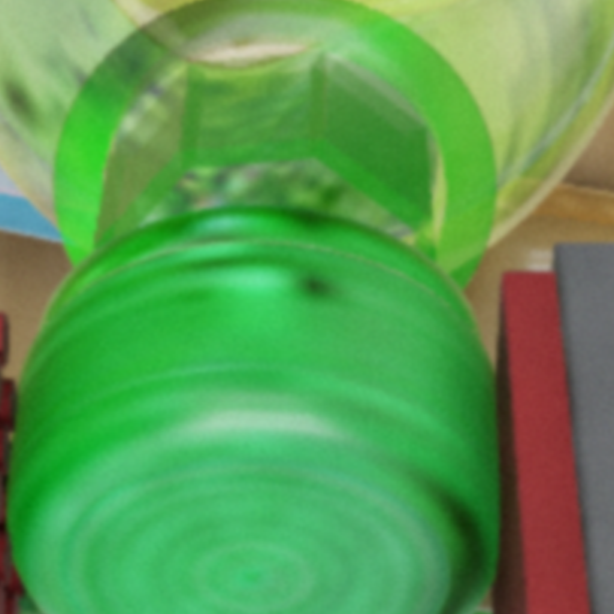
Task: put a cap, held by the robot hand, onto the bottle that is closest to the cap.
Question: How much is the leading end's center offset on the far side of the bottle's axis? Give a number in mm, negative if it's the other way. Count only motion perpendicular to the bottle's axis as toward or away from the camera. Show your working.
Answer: Leading end at (259, 356), bottle at (268, 294)
Gap along the axis ≈ 11.4 mm
Pushed straight on, it lands at (264, 265)
Its miss has a component of 28.3 px towards the camera
Scale that way ≈ 12.78 px/mm
Offset = 28.3 / 12.78 = 2.2 mm
Final answer: -2.2
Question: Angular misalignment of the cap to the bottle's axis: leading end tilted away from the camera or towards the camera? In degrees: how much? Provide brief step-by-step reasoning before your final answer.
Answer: Leading end at (259, 356)
10 mm back along its center line: (255, 481)
If it were straight, that would be at (254, 446)
The difference has a component of 39.4 px away from the camera
At about 13.63 px/mm, that's 39.4 / 13.63 = 2.9 mm
Its back end leans asin(2.9 / 10) = 17° that way, so its leading end points towards the camera
Final answer: towards, 17°
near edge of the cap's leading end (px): (268, 200)
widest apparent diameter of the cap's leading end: 444 px
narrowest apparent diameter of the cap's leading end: 289 px
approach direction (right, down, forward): [0.07, -0.55, 0.83]
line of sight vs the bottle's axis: 31°
